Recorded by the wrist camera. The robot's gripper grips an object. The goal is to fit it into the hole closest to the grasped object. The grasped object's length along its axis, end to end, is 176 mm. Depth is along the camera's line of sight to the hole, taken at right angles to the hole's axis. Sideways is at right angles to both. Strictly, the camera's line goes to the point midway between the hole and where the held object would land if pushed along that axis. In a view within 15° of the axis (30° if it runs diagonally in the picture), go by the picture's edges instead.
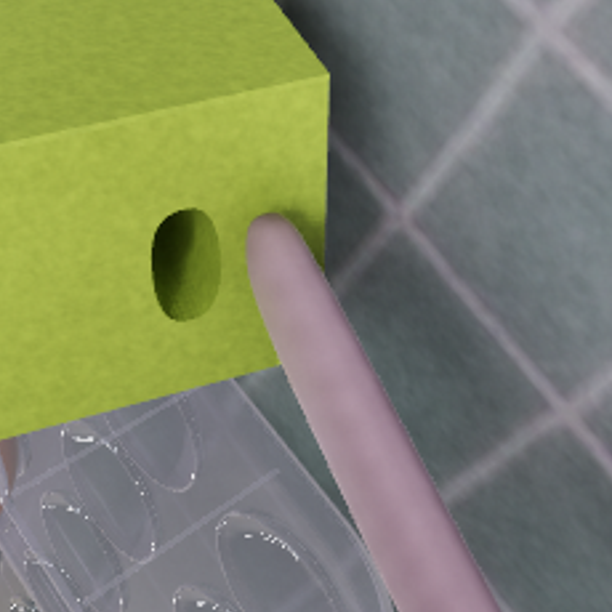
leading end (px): (259,231)
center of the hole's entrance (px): (186,267)
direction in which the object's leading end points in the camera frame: [-0.29, -0.60, 0.75]
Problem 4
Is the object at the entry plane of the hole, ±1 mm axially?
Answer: yes
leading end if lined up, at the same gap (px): (186,267)
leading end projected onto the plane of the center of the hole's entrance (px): (259,230)
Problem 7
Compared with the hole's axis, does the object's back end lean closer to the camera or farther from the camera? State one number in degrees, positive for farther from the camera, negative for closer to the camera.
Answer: 3
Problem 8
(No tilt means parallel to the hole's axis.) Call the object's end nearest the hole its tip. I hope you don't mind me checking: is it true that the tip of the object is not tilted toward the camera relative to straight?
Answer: No
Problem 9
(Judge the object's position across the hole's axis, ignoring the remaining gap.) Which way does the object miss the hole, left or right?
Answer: right
